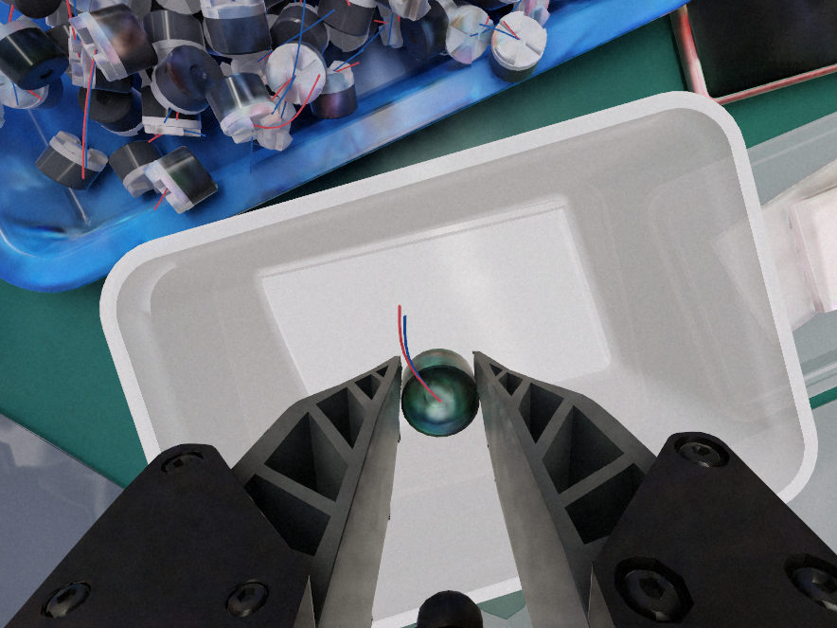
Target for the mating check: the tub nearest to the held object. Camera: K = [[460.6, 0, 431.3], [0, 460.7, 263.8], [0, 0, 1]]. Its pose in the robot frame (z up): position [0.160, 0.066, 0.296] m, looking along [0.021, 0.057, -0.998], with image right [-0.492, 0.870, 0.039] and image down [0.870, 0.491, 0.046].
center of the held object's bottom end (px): [438, 381]
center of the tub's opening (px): [468, 372]
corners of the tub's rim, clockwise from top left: [136, 276], [687, 116], [776, 460], [251, 624]
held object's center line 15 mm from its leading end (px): [441, 410]
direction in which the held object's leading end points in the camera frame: [-0.04, -0.21, 0.98]
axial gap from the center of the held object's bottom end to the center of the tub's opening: 10.0 mm
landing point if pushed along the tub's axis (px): [436, 371]
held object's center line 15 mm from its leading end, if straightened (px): [441, 400]
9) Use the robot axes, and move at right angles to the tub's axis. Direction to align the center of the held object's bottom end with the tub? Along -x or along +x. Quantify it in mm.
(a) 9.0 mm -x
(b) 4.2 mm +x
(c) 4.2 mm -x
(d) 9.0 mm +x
c
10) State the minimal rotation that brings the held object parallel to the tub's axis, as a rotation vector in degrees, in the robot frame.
[5, -8, 0]
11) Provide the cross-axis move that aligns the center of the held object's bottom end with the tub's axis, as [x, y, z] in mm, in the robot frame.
[-4.2, 8.4, 0.0]
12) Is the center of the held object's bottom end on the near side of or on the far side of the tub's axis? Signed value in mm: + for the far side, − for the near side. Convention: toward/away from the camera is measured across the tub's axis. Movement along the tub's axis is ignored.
-3.1
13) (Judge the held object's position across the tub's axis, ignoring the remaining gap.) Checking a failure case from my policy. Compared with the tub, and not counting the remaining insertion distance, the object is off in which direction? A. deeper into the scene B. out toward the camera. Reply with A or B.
B
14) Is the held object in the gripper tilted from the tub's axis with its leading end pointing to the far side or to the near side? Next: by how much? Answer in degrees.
9.0° to the near side
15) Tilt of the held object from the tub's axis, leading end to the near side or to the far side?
near side
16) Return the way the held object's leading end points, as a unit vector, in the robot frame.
[-0.14, -0.08, -0.99]
